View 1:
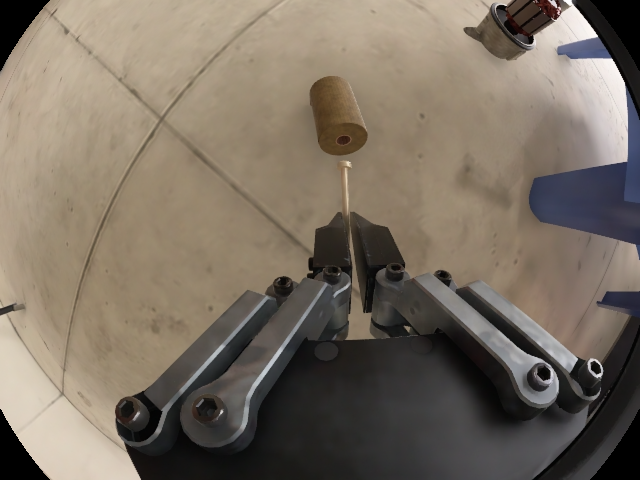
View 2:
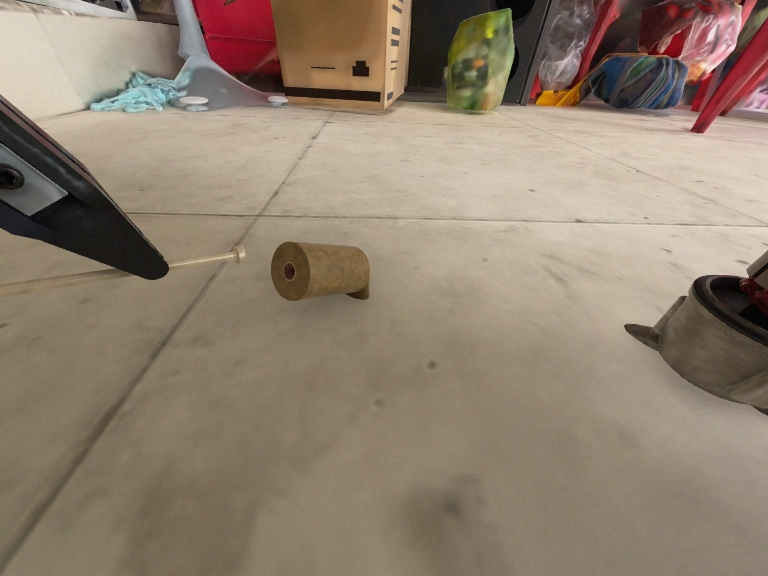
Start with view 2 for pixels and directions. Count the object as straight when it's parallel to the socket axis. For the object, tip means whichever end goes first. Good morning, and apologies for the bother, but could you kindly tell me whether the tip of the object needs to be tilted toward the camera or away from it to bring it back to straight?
Away
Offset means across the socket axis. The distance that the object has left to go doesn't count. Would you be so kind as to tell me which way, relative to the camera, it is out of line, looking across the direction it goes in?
Away from the camera
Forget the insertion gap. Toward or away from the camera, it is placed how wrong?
Too far away from the camera
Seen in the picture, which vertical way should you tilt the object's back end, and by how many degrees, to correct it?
Up, 10°
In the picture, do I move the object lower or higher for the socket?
Move it lower in the picture.
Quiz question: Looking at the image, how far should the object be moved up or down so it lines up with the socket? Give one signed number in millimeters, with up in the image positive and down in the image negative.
-8 mm
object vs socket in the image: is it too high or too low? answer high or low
high
